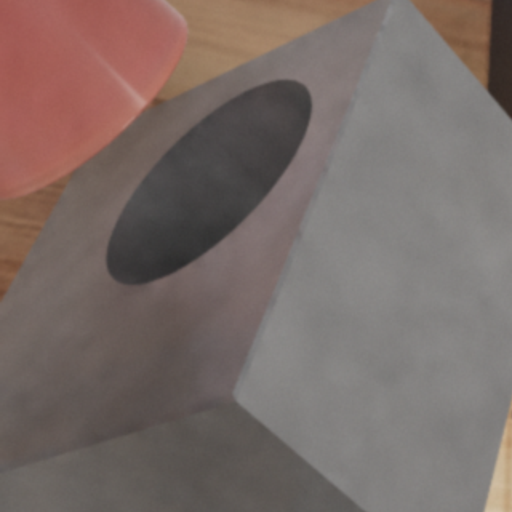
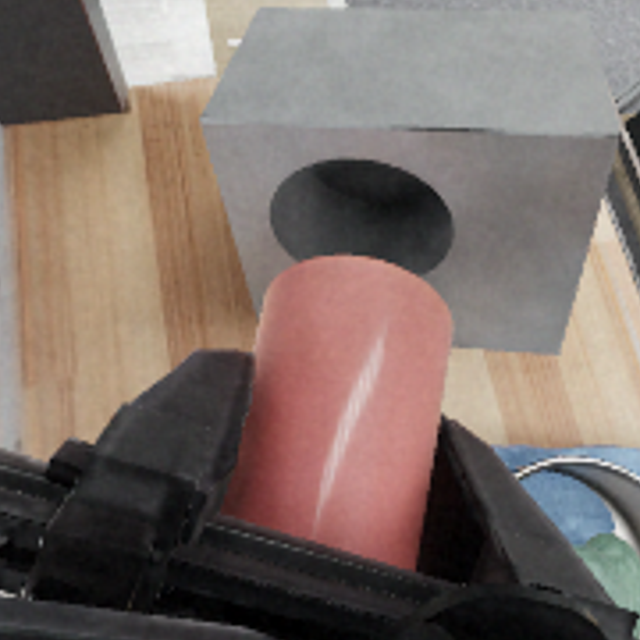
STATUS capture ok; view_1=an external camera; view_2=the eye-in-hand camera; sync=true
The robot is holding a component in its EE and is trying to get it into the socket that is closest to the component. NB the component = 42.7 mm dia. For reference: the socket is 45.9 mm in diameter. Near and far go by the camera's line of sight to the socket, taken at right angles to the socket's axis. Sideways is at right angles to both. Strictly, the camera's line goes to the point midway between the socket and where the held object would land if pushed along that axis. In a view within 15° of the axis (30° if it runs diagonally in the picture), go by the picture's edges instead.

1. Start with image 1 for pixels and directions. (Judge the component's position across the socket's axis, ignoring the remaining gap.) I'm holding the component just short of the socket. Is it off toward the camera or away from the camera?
It's off away from the camera.

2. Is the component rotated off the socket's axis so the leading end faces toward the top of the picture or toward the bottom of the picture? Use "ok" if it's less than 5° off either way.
ok

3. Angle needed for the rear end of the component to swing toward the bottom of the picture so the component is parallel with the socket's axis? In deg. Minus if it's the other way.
3

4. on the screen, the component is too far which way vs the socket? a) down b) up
a

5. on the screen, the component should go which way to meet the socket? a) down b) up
b

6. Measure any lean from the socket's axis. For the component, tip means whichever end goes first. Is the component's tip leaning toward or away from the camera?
It's leaning away from the camera.

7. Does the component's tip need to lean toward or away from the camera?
It needs to lean toward the camera.
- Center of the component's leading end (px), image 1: x=84, y=103
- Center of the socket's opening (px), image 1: x=207, y=178
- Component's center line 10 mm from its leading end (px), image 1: x=41, y=59
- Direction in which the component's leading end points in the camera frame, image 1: [0.52, 0.66, 0.55]
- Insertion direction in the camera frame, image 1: [0.57, 0.63, 0.52]
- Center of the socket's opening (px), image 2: x=360, y=228
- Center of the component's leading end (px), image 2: x=357, y=321
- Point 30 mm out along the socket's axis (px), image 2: x=341, y=333
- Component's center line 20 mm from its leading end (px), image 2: x=342, y=402
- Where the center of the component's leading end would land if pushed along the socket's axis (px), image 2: x=370, y=242
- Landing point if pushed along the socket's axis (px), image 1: x=183, y=195

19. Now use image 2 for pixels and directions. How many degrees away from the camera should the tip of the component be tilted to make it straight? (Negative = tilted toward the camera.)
-4°

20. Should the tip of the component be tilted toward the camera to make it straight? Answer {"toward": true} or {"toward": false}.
{"toward": true}
